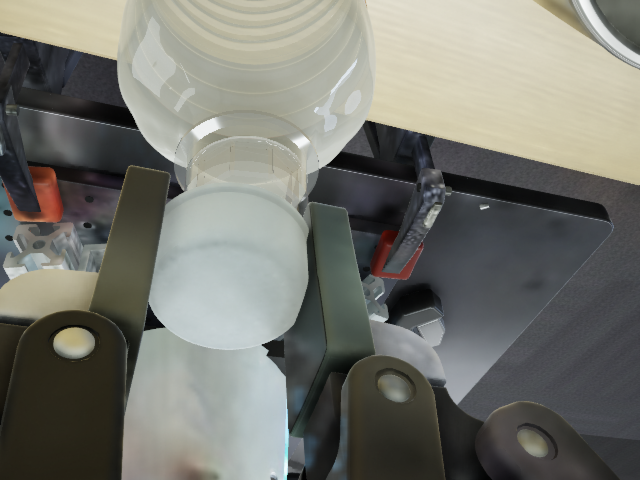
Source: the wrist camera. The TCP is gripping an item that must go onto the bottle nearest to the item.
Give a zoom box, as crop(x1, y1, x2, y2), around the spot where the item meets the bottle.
crop(60, 50, 350, 340)
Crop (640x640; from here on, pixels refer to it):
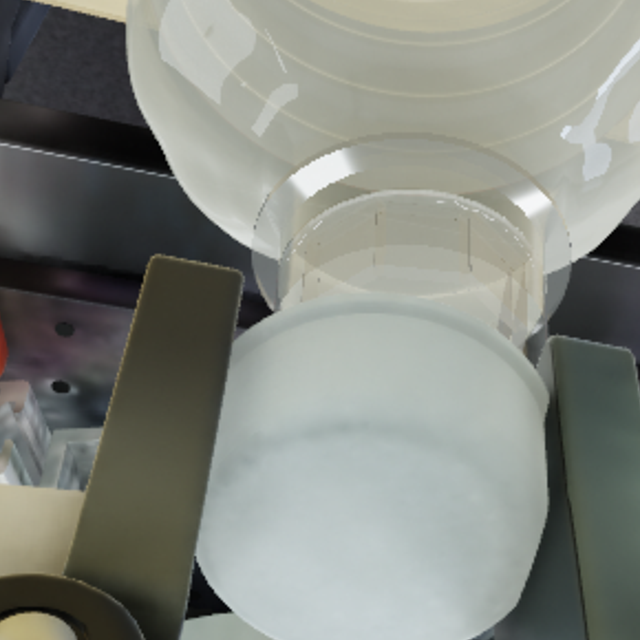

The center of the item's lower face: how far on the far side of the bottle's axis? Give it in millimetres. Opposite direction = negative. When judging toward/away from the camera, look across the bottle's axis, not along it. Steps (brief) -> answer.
Leading end at (377, 441), bottle at (411, 349)
Gap along the axis ≈ 16.9 mm
Pushed straight on, it lands at (383, 294)
Its miss has a component of 53.6 px toward the camera
Scale that way ≈ 7.85 px/mm
Offset = 53.6 / 7.85 = 6.8 mm
Answer: -6.8

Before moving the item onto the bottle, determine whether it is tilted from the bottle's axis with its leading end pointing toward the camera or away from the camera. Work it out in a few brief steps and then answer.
Leading end at (377, 441)
10 mm back along its center line: (373, 525)
If it were straight, that would be at (373, 543)
The difference has a component of 15.6 px toward the camera
At about 7.9 px/mm, that's 15.6 / 7.9 = 2.0 mm
Its tail end leans asin(2.0 / 10) = 12° that way, so its leading end points away from the camera
Answer: Away
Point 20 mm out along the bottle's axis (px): (406, 525)
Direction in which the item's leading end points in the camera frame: [-0.07, -0.61, 0.79]
